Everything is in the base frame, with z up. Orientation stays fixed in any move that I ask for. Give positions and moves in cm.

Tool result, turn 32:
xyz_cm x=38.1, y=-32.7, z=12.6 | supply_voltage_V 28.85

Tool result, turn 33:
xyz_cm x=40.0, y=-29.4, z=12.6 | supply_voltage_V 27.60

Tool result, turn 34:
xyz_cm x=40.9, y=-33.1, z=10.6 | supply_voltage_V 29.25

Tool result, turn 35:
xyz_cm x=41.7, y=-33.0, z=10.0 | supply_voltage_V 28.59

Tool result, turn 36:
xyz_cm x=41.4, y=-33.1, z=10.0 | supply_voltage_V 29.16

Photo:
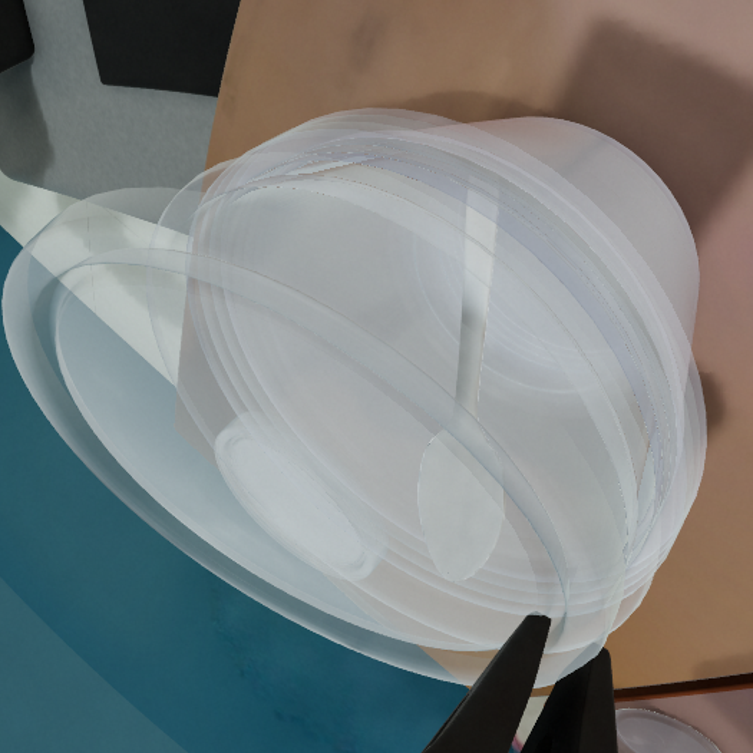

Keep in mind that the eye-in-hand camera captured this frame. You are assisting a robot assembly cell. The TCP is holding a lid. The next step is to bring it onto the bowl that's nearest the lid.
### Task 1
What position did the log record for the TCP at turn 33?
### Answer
x=40.0, y=-29.4, z=12.6

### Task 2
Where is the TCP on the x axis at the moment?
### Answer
41.4
